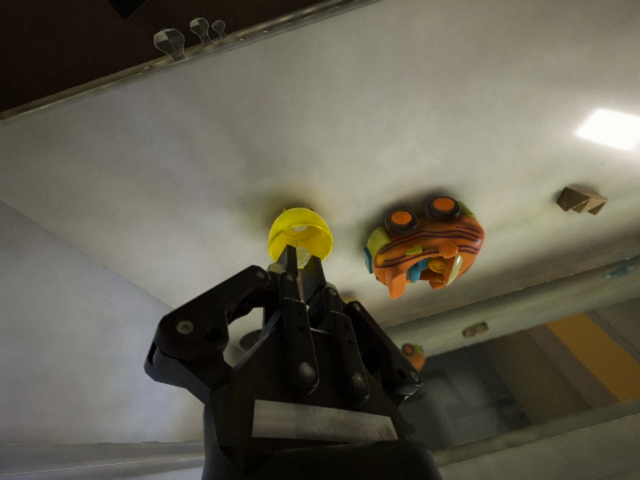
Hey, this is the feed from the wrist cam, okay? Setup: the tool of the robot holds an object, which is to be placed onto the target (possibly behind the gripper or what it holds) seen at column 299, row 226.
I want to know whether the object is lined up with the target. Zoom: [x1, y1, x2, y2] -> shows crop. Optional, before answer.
[250, 190, 350, 290]
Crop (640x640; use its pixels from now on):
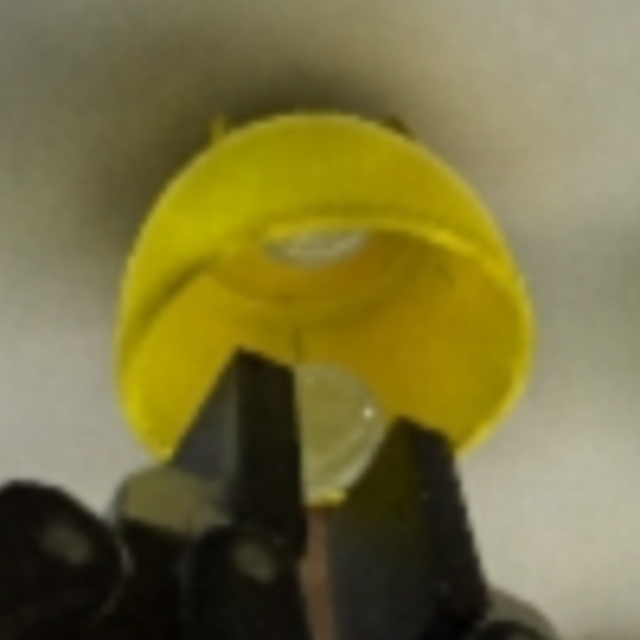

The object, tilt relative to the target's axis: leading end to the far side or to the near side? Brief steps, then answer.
If it were straight, the object would be seen about 49° from end-on
It's seen about 35° from end-on
Its back end leans 49 - 35 = 14° to the near side, so its leading end points to the far side
Answer: far side
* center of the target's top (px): [317, 233]
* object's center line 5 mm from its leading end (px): [309, 444]
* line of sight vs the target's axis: 42°
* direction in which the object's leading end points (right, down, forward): [-0.16, -0.50, 0.85]
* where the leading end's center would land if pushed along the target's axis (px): [276, 239]
